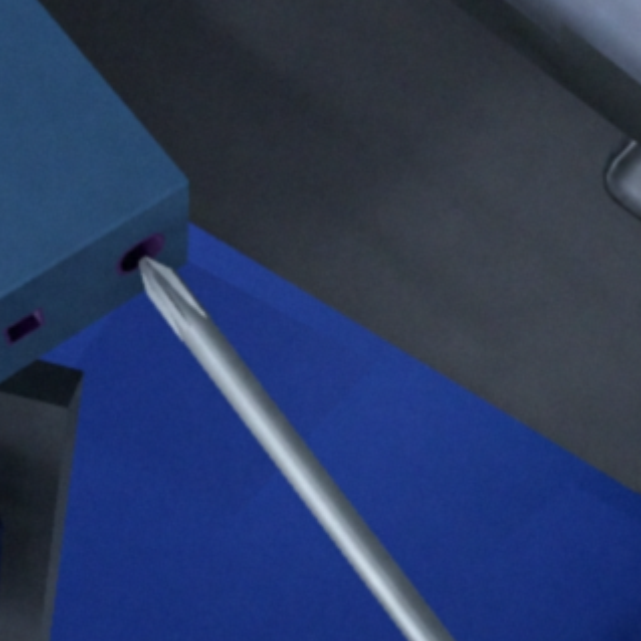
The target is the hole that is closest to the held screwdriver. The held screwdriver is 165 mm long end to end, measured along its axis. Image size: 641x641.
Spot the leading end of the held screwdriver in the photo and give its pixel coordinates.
(144, 259)
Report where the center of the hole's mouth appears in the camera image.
(140, 254)
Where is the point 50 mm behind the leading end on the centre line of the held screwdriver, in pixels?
(392, 589)
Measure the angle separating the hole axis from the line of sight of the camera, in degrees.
68°
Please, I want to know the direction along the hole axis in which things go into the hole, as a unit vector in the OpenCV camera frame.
[-0.64, -0.76, 0.11]
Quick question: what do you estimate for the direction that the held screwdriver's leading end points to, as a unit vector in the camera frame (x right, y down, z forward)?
[-0.61, -0.78, 0.15]
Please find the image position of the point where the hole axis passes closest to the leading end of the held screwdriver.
(145, 260)
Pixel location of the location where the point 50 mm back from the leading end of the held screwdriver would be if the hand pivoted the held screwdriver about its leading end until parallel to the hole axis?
(408, 578)
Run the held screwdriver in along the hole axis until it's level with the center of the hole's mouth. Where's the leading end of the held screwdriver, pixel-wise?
(139, 253)
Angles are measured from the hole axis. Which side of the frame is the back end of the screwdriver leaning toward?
Left
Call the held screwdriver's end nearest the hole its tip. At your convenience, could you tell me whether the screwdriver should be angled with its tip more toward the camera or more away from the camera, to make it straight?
Toward
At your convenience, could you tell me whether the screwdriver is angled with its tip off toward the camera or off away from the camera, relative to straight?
Away
